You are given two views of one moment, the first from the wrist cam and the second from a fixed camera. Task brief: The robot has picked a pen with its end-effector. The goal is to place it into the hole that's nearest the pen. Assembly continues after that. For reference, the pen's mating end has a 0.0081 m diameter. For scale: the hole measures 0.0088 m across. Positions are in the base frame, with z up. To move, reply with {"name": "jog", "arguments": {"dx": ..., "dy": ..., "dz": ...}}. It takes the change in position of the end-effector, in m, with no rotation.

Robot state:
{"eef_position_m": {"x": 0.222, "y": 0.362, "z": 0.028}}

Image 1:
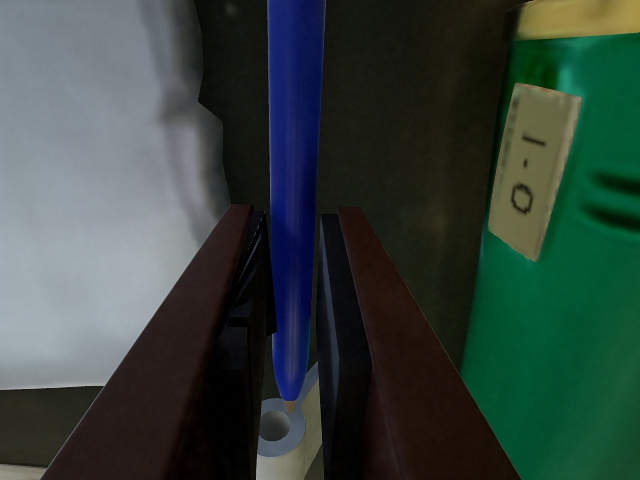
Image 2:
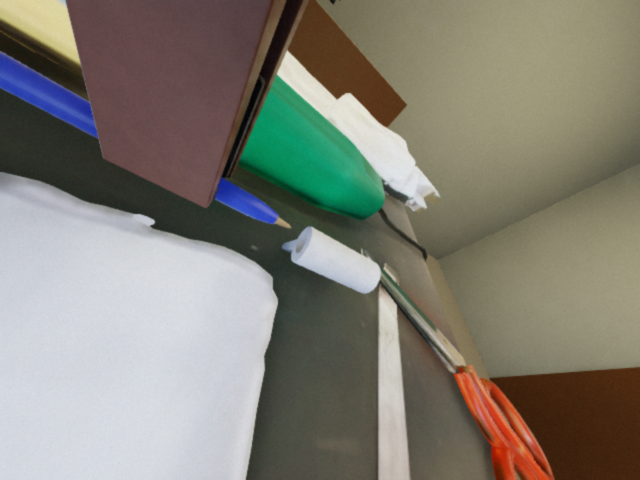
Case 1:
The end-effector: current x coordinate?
0.222 m
